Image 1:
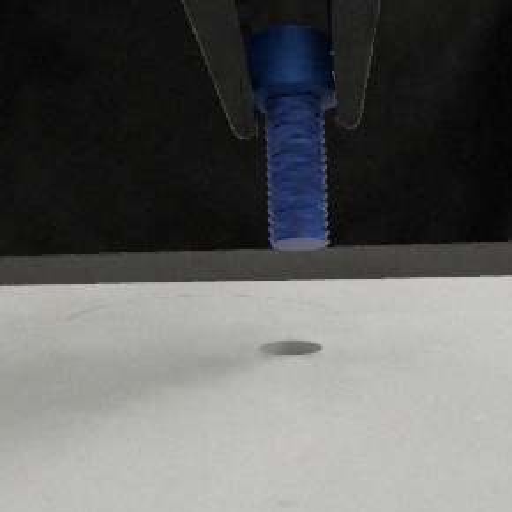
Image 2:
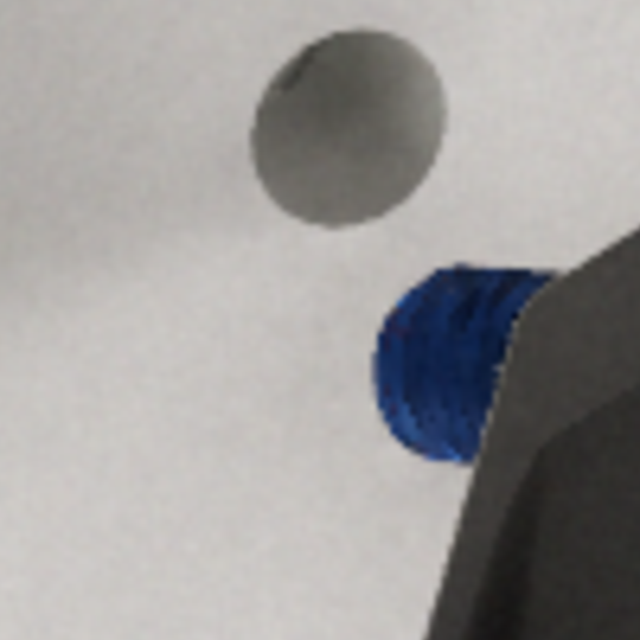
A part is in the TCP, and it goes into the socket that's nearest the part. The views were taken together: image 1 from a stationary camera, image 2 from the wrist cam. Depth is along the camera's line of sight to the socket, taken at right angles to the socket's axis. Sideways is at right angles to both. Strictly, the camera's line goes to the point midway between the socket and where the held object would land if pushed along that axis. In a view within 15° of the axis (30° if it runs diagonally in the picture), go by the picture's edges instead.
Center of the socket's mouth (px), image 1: x=290, y=347
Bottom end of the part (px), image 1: x=299, y=245
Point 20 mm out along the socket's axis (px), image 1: x=289, y=205
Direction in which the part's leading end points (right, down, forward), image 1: [0.05, 0.99, -0.12]
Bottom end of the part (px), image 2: x=451, y=363
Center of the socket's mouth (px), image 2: x=351, y=130
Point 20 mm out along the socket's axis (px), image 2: x=548, y=301
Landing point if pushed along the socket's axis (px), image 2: x=309, y=229
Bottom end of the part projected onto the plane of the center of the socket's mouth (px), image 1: x=300, y=354
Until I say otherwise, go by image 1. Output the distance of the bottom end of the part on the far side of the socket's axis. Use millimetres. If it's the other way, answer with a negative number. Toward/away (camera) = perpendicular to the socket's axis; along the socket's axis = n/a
-4.6
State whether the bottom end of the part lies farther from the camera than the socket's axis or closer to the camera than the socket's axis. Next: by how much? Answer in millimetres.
Closer, 4.6 mm
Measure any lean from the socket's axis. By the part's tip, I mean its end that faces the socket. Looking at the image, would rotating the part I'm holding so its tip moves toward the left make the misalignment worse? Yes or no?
No
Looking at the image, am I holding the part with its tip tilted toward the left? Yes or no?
No
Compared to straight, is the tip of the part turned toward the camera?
Yes
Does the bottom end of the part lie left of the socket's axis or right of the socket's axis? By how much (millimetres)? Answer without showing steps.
Right, 1.3 mm
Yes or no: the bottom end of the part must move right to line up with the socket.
No
